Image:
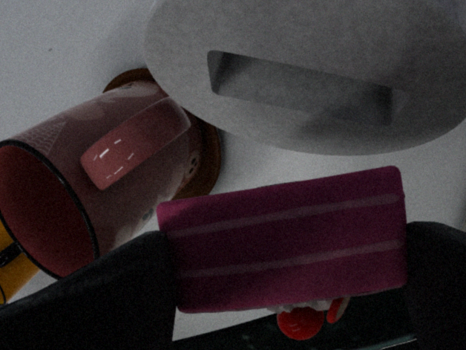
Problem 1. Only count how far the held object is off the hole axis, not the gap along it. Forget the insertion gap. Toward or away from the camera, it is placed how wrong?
Too much toward the camera
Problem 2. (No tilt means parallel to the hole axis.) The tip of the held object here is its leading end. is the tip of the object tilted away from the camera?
no
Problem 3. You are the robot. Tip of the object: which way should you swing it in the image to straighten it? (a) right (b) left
a
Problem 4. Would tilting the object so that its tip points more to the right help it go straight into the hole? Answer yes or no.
yes
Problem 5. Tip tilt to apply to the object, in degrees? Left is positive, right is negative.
-17.8°
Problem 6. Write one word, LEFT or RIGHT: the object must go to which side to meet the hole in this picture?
RIGHT
